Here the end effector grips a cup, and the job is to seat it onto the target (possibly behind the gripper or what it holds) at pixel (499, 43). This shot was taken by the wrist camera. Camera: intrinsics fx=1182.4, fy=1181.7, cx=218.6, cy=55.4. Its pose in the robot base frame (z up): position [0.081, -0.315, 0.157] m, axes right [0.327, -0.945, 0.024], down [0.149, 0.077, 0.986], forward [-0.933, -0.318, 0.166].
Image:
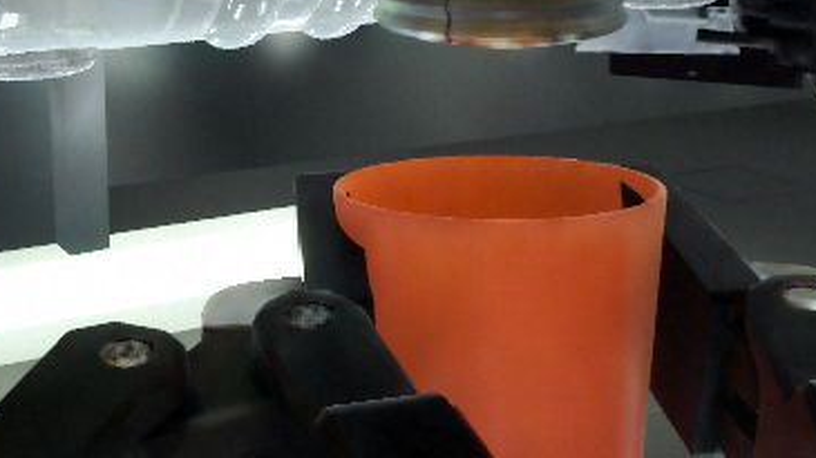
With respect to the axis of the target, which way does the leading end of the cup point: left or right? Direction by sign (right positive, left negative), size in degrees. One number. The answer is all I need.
-3

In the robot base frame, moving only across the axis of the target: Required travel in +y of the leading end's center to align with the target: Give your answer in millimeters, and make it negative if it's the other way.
-1

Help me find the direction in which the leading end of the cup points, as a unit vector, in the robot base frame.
[-0.09, 0.00, -1.00]

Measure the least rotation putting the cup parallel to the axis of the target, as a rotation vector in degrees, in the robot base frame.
[0, -5, 0]

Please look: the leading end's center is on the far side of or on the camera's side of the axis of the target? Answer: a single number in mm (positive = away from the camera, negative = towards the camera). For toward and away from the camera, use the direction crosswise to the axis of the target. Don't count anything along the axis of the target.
-2

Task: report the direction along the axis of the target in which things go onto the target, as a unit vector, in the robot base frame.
[0.00, 0.00, -1.00]

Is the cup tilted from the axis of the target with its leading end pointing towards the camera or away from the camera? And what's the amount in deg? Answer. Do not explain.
away, 4 degrees

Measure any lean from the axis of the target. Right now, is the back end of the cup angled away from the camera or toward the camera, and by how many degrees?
Toward the camera, 4 degrees

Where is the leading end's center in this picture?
(494, 180)

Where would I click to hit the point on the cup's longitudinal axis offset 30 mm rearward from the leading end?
(502, 413)

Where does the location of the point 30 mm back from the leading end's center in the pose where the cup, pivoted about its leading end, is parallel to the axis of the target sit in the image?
(491, 405)

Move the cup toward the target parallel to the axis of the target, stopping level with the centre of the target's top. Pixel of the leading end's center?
(496, 45)
